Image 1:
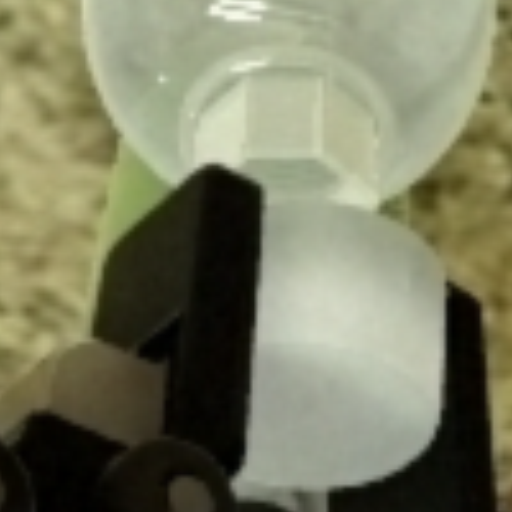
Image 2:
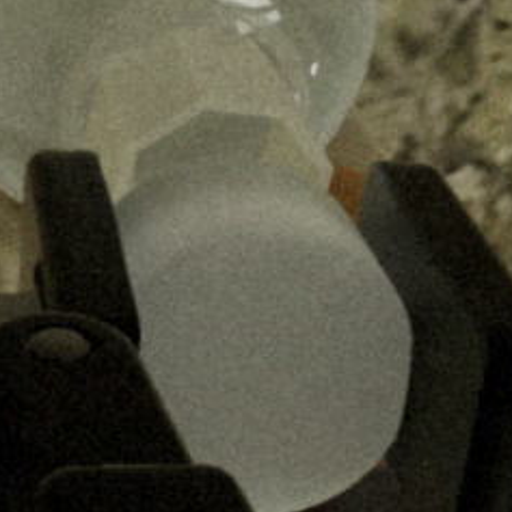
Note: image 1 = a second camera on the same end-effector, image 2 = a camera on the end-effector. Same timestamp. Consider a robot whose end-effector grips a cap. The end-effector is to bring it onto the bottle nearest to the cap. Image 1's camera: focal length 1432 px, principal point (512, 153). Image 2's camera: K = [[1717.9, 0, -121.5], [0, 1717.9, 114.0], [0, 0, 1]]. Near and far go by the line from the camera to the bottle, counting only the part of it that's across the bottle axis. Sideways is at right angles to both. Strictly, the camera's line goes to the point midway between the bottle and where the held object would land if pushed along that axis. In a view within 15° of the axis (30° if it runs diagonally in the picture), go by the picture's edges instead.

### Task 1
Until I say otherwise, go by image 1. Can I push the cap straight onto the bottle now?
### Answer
No. Tilt the cap's back end 3° to the right and 12° nearer to the camera, pivoting on its leading end. Shift the cap 0.0041 m to the left and 0.0017 m further from the camera. Then slide it straight on.
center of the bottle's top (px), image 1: (284, 223)
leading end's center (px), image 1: (318, 282)
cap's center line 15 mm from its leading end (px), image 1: (307, 395)
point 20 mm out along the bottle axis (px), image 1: (279, 337)
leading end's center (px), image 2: (220, 297)
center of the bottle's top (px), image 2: (220, 196)
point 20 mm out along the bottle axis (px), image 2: (268, 309)
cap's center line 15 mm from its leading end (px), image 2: (250, 363)
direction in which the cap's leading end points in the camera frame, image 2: [0.02, -0.30, 0.96]
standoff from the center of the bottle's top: 0.0126 m
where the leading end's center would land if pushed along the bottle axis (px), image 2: (193, 227)
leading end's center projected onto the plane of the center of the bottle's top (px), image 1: (319, 212)
